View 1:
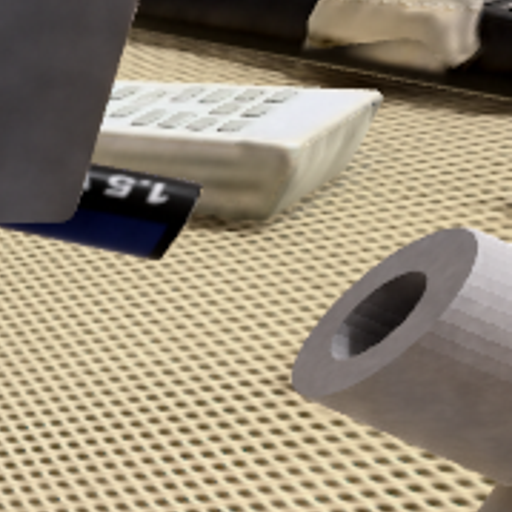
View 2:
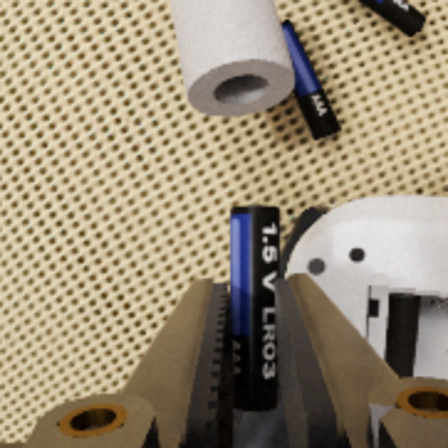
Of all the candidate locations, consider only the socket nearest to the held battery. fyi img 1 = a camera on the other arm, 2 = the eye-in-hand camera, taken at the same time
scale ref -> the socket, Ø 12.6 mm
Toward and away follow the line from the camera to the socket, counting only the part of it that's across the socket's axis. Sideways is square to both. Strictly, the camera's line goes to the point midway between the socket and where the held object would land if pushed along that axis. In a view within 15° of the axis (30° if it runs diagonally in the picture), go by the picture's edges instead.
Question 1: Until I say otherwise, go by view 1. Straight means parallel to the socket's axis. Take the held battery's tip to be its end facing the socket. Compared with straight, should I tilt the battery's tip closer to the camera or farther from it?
Farther from the camera.
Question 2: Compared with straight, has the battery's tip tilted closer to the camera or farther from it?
Closer to the camera.
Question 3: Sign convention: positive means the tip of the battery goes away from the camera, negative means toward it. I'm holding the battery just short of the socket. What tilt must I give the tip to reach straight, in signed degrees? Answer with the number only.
14
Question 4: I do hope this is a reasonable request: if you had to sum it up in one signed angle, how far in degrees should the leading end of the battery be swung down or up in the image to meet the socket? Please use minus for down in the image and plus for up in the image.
-11°
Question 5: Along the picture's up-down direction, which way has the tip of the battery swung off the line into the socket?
Upward
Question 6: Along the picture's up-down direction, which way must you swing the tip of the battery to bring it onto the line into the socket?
Downward
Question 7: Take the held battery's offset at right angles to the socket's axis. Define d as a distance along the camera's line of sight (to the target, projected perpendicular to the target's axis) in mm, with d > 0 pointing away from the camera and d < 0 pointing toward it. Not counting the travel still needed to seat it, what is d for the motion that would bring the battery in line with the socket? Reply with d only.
-2
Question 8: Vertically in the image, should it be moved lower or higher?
Lower
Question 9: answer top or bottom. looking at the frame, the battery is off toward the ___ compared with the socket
top
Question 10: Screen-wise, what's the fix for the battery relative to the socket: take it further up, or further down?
Take it further down on the screen.
